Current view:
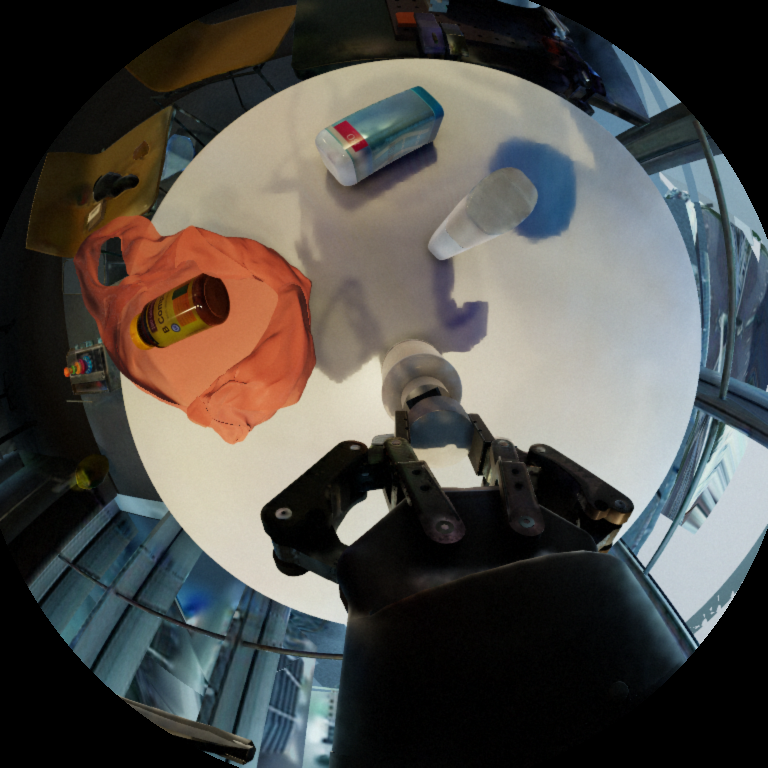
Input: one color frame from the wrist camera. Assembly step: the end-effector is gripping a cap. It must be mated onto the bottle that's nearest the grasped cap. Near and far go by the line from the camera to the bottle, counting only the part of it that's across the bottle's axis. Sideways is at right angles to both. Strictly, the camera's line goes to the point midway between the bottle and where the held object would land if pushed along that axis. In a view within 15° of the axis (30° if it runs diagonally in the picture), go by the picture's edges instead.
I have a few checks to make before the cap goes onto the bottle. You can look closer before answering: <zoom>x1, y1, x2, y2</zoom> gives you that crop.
<zoom>370, 360, 480, 470</zoom>
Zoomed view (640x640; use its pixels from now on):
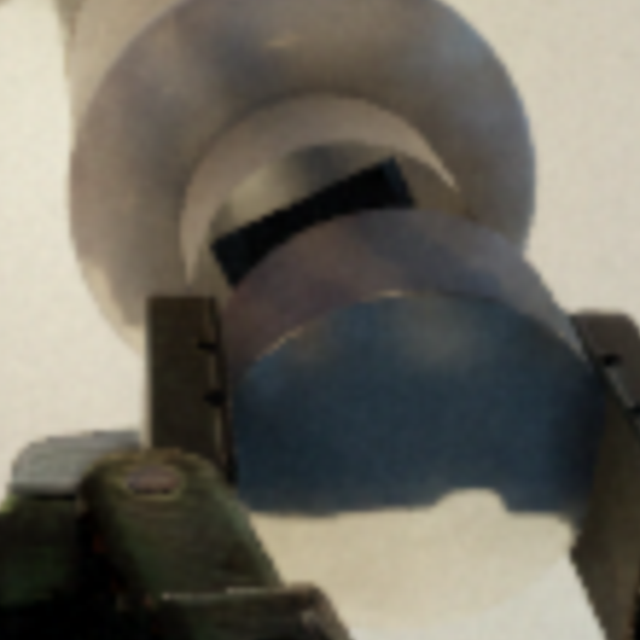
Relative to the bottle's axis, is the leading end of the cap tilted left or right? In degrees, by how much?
right, 5 degrees
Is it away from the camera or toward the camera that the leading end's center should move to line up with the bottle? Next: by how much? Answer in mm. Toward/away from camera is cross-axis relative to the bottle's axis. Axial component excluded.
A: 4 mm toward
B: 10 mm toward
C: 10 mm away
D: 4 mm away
B
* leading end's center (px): (387, 373)
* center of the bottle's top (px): (340, 283)
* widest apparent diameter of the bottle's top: 298 px
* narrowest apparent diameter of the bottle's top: 268 px
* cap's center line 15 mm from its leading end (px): (406, 451)
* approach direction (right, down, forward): [-0.01, -0.31, 0.95]
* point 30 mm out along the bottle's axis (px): (393, 416)
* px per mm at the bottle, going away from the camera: 8.7
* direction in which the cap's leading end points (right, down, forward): [0.04, -0.38, 0.92]
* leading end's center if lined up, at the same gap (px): (345, 295)
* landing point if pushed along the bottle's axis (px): (382, 360)
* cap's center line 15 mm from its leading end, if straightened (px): (415, 440)
